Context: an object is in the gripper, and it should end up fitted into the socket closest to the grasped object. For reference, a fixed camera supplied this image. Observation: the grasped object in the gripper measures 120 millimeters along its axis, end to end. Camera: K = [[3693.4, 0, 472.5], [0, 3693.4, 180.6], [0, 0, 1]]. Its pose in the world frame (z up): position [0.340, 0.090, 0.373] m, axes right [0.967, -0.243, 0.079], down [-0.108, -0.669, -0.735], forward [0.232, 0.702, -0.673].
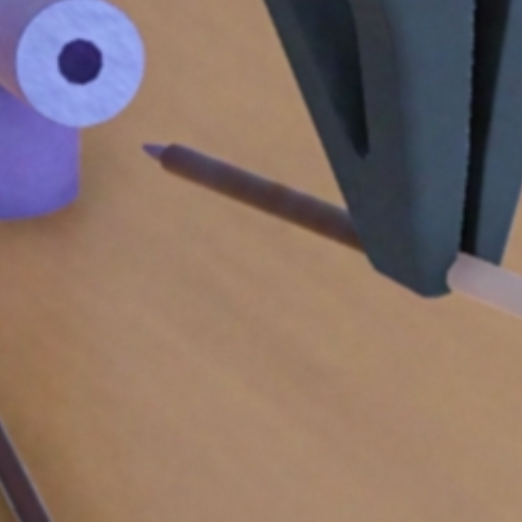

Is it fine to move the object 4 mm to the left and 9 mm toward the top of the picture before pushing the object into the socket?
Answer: No. Swing the object's back end 6.6° to the left, pivoting on its leading end. Then make that move, and slide it straight in.

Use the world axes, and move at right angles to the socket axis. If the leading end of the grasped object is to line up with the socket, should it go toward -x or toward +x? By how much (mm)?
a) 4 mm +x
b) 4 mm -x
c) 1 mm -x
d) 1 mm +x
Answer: b

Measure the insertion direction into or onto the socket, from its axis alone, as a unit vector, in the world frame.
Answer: [-0.05, 0.84, -0.54]

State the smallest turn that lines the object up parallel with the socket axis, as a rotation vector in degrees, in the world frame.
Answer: [0, -4, -6]

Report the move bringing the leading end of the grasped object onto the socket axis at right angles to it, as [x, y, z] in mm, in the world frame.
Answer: [-3.8, 4.7, 7.6]
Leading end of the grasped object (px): [143, 146]
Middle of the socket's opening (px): [80, 62]
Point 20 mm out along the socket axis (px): [111, 82]
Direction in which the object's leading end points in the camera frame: [-0.41, -0.14, 0.90]
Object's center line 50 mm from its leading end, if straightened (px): [237, 213]
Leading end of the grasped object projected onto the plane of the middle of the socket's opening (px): [114, 126]
